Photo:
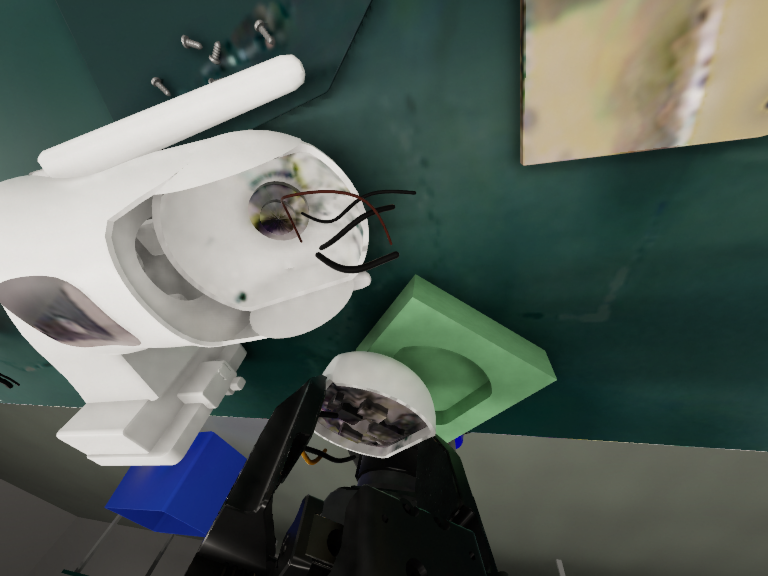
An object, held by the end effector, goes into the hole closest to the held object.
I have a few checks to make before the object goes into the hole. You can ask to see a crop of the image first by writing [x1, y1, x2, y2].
[230, 206, 600, 576]
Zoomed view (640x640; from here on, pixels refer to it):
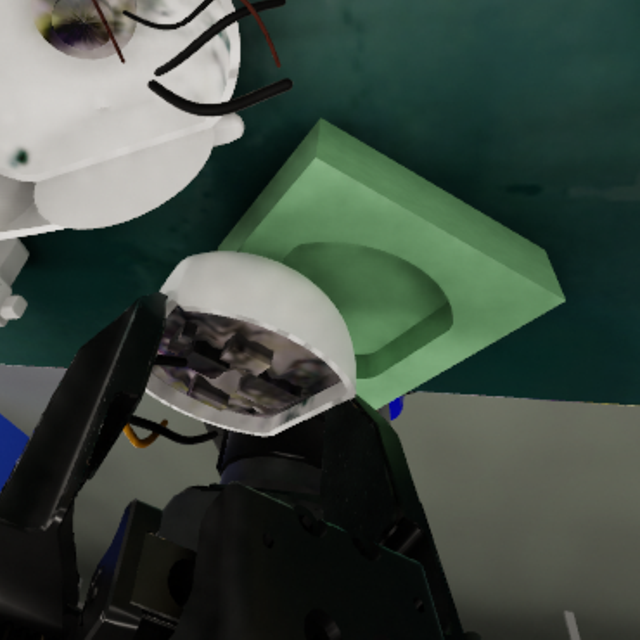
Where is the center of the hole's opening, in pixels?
[339, 318]
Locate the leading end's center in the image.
[250, 303]
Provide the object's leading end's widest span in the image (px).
169
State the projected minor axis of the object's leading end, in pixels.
92
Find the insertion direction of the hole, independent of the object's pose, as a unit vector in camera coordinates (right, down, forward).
[0.16, -0.56, 0.81]
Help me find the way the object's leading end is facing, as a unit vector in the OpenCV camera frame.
[0.21, -0.62, 0.76]
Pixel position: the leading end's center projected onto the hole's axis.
[338, 332]
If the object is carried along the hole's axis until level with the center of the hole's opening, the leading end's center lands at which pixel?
[253, 290]
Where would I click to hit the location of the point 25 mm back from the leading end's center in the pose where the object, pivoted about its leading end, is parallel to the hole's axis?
[235, 367]
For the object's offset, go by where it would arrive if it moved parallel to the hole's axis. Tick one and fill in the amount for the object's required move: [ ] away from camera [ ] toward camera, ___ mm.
Away from camera, 8.2 mm
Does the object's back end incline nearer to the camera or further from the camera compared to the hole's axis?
Further
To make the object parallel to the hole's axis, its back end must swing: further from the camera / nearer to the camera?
Nearer
